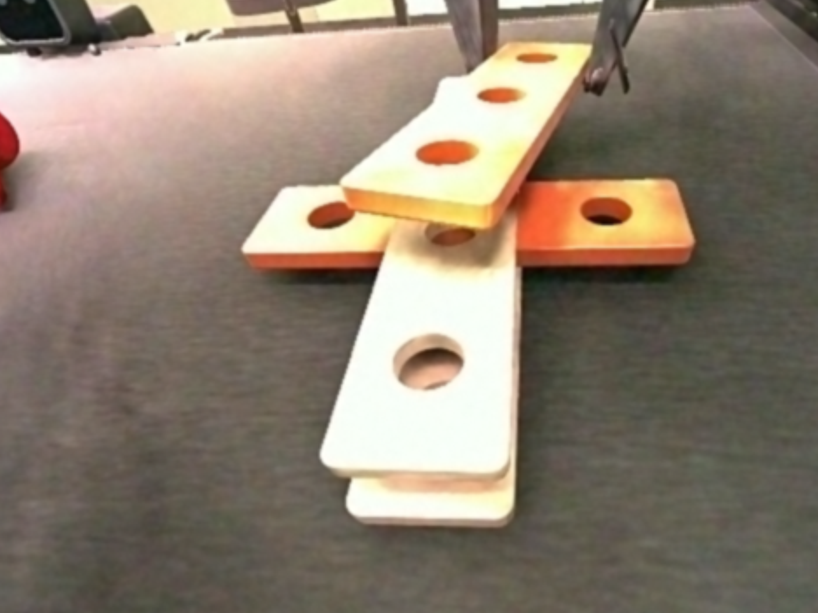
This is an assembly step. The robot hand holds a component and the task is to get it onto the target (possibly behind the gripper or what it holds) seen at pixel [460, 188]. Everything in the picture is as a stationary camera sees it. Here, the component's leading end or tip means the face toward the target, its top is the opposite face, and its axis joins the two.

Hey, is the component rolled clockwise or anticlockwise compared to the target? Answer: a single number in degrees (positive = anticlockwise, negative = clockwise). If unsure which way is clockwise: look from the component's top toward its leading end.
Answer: -15
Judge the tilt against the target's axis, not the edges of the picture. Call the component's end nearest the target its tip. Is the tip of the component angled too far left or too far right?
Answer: Too far left
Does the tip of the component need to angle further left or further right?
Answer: Further right
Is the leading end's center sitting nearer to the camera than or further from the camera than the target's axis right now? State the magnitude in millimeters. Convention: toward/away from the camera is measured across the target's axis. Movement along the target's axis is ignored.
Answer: 18.8 mm further
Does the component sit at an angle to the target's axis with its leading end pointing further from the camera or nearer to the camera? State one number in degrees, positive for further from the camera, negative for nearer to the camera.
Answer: -4
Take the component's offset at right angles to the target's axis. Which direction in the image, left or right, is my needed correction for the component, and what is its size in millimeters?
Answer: Left, 12.4 mm
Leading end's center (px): (503, 117)
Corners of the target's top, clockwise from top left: (440, 77), (522, 72), (511, 474), (311, 469)
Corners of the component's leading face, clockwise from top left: (342, 211), (508, 60), (594, 63), (493, 233)
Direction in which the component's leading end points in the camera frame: [0.04, 0.65, 0.76]
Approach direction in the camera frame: [0.07, 0.58, 0.81]
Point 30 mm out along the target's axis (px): (441, 37)
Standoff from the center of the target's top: 7.8 mm
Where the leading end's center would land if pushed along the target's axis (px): (504, 148)
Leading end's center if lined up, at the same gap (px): (456, 156)
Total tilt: 5°
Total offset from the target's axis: 22.5 mm
